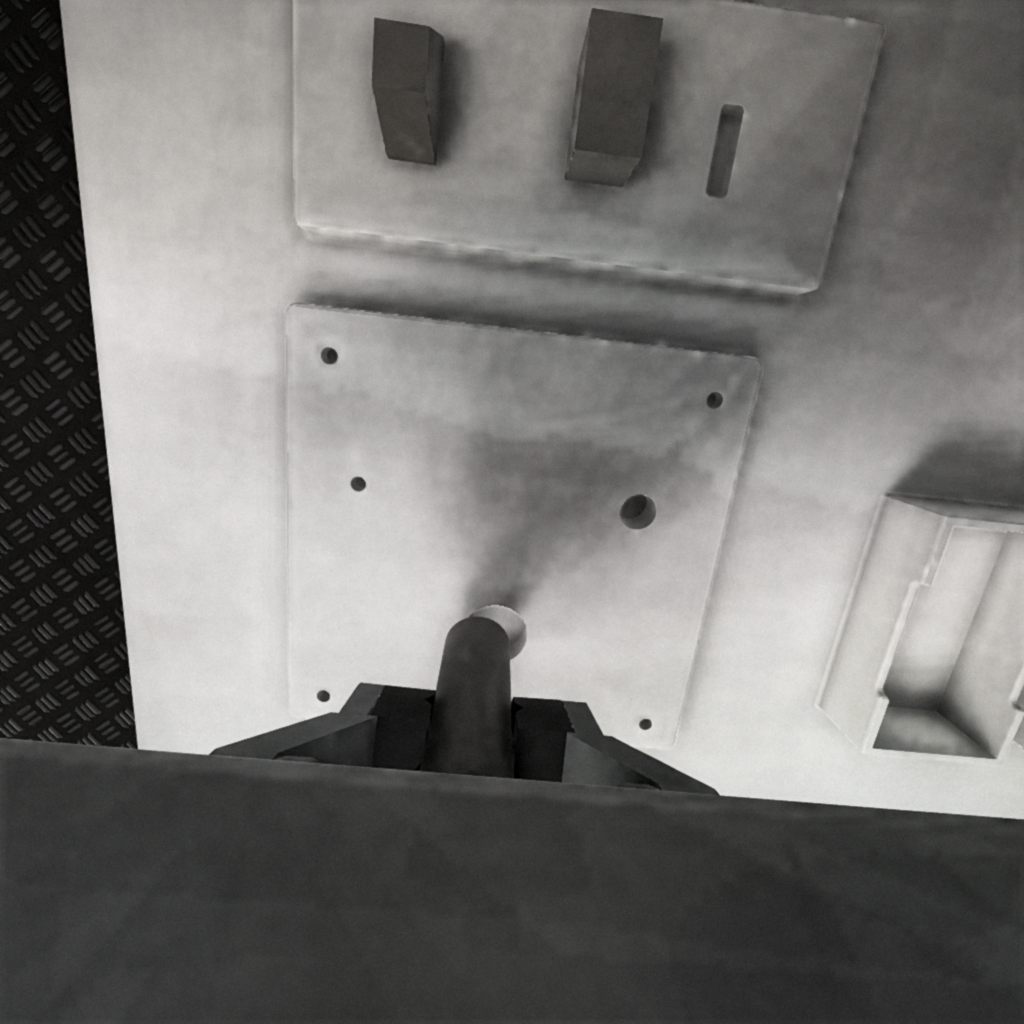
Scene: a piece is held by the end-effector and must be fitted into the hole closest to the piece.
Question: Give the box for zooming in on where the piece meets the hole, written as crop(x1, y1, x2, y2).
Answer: crop(340, 540, 670, 870)
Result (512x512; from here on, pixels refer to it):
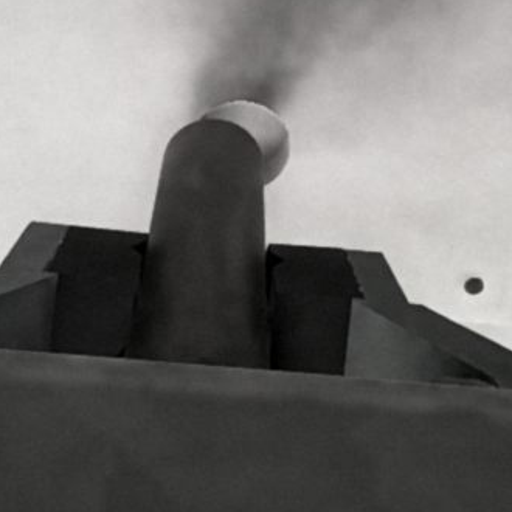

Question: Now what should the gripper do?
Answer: Shift the piece 4.4 mm right and 2.6 mm away from the camera. Then guide it straight in.

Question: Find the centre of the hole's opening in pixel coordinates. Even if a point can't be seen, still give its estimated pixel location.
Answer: [240, 147]

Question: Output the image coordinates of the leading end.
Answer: [213, 162]

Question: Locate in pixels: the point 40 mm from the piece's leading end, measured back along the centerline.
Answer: [197, 355]

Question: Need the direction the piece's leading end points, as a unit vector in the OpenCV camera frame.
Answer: [-0.02, -0.29, 0.96]

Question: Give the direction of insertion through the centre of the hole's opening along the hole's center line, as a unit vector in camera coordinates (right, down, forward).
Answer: [-0.01, -0.27, 0.96]

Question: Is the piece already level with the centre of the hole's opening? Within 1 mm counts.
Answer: No

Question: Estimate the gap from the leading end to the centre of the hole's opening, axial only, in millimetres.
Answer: 9.8 mm

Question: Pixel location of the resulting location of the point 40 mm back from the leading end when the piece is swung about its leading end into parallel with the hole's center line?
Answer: [194, 349]

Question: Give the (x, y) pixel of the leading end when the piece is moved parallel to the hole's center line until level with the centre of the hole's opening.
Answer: [216, 132]
